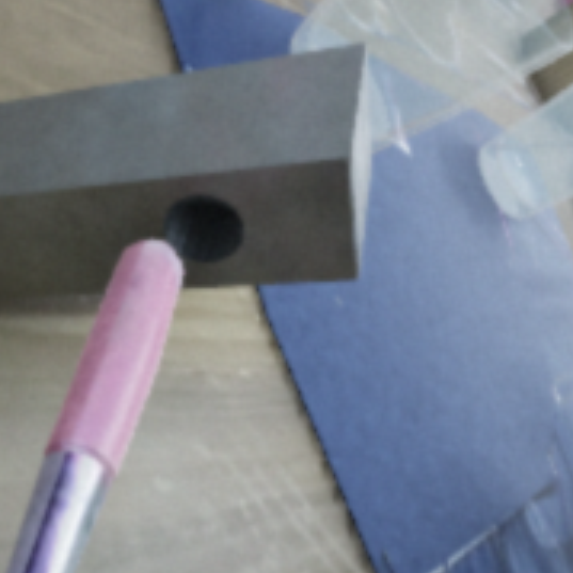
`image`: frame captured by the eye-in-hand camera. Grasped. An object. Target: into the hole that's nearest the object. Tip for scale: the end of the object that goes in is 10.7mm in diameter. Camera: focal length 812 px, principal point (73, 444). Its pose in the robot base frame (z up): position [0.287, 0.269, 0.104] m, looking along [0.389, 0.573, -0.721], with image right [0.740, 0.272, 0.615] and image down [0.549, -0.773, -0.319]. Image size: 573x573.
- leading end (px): (156, 253)
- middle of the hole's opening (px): (203, 230)
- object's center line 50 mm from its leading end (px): (63, 507)
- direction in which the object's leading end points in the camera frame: [0.29, -0.78, 0.55]
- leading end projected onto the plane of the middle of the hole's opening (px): (173, 204)
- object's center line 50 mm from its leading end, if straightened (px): (72, 505)
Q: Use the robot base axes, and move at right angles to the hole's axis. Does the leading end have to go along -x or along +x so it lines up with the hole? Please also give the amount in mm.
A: +x, 7 mm
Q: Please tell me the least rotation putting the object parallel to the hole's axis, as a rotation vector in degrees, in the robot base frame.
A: [-2, 0, 0]
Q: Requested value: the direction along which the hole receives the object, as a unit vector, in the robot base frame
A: [0.00, 1.00, 0.00]
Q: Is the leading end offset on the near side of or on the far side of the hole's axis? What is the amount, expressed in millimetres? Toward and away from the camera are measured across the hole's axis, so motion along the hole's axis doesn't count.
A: near side, 3 mm
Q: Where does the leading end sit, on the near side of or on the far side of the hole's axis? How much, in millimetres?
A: near side, 3 mm
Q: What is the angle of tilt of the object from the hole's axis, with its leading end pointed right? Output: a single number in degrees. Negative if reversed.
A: 1
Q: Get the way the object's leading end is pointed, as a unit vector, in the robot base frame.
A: [0.01, 1.00, 0.03]
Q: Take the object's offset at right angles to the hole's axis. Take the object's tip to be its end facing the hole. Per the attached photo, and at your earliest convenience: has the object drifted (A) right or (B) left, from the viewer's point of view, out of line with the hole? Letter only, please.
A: B
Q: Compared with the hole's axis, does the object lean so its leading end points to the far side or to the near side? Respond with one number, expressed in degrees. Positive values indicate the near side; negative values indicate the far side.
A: 1
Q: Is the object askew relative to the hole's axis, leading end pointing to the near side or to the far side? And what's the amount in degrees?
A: near side, 1°
